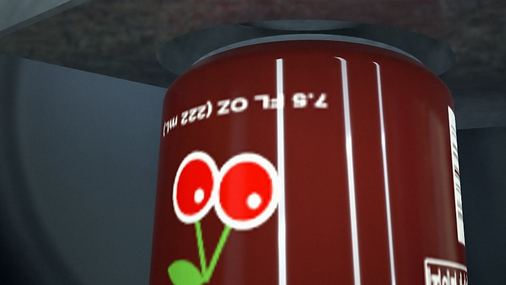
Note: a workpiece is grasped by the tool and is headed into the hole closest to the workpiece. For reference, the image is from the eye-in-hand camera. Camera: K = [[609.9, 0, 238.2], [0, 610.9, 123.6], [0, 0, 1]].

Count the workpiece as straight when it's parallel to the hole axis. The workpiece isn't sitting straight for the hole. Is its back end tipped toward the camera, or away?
Toward

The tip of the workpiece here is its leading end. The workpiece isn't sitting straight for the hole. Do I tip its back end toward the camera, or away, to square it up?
Away

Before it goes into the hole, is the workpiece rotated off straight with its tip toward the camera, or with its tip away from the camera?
It's rotated with its tip away from the camera.
